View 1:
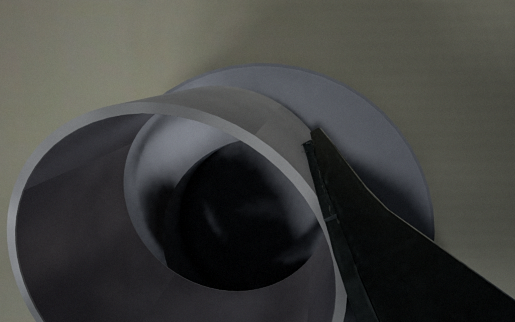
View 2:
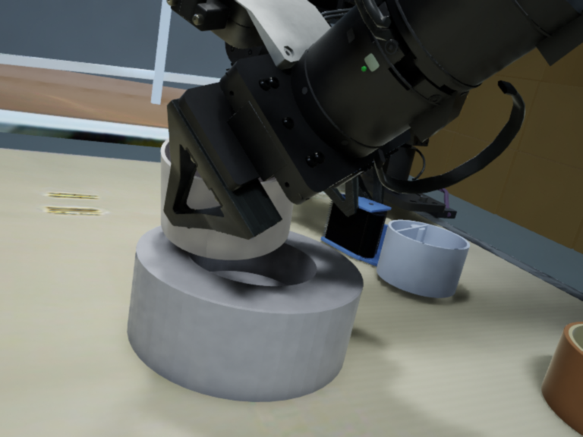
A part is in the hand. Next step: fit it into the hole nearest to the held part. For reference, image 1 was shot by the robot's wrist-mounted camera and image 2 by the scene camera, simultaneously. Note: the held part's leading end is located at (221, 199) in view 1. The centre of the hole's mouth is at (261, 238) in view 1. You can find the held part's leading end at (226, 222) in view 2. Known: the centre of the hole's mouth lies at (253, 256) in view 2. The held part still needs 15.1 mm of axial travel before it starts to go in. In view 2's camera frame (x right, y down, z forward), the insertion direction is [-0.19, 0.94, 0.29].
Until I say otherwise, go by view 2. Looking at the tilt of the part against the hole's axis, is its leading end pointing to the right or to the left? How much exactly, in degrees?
4° right
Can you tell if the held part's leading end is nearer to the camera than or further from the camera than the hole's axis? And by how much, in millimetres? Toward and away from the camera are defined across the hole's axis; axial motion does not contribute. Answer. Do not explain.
12 mm further
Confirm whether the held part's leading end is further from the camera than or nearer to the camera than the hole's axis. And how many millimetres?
12 mm further
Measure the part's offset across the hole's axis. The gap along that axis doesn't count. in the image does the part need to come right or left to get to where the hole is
right
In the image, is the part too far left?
Yes
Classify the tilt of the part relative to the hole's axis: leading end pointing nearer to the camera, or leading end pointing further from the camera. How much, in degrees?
14° further
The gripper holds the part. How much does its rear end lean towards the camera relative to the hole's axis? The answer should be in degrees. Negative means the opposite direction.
+14
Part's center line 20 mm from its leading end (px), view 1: (203, 225)
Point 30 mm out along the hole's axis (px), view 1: (260, 267)
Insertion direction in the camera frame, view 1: [0.02, -0.09, 1.00]
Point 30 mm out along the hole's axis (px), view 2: (261, 211)
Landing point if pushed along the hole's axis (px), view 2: (222, 244)
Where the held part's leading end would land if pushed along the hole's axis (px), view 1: (226, 192)
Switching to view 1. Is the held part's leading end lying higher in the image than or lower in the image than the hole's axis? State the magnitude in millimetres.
19 mm higher
